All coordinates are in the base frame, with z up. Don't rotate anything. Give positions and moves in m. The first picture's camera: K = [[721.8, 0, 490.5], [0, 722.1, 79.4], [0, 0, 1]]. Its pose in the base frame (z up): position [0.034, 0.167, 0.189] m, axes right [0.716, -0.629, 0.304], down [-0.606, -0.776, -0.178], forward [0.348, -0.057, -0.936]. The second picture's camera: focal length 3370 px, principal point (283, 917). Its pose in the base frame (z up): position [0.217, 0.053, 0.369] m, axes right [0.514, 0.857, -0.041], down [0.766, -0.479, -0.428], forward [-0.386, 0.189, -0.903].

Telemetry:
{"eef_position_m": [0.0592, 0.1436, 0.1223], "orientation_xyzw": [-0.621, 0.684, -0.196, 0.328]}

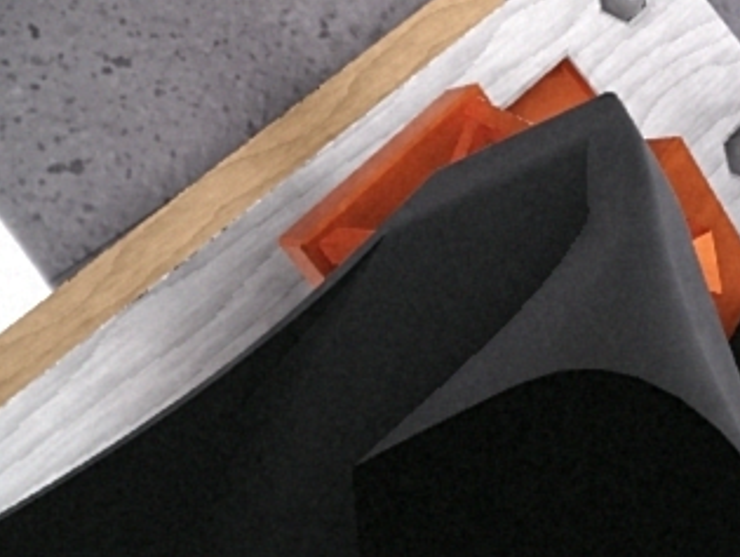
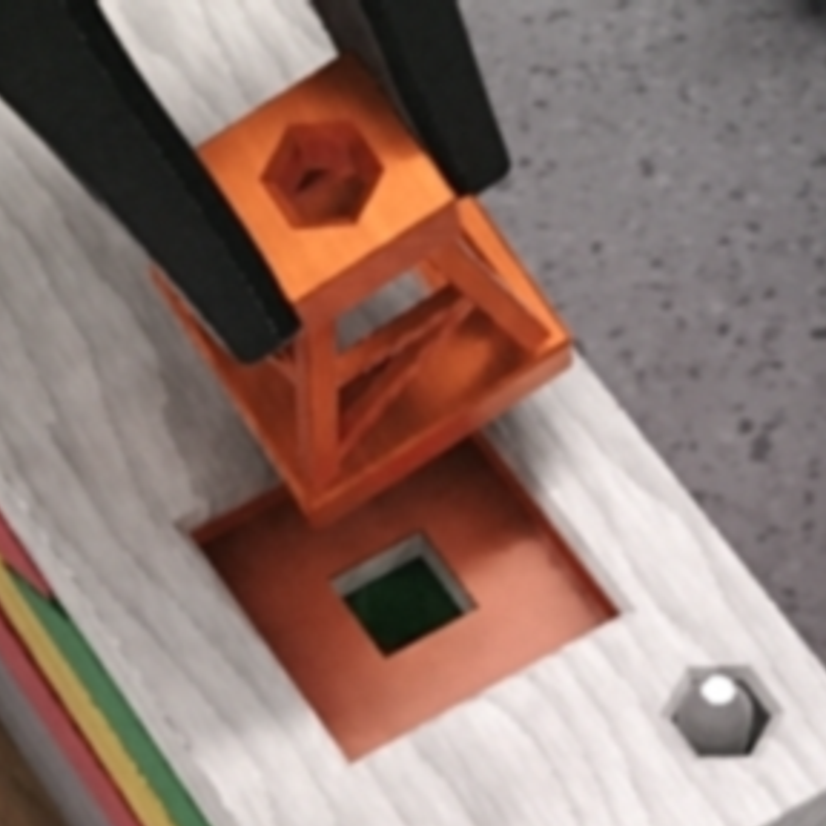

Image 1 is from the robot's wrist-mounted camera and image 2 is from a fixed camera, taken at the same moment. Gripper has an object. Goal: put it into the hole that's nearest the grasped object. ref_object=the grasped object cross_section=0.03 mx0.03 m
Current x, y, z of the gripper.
[0.0592, 0.1436, 0.1223]
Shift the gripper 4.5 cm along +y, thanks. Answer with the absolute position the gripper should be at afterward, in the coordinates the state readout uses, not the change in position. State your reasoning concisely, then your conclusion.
Now at [0.0592, 0.1436, 0.1223]
Move by [0.0000, 0.0450, 0.0000]
x: 0.0592 + 0.0000 = 0.0592
y: 0.1436 + 0.0450 = 0.1886
z: 0.1223 + 0.0000 = 0.1223
=> [0.0592, 0.1886, 0.1223]
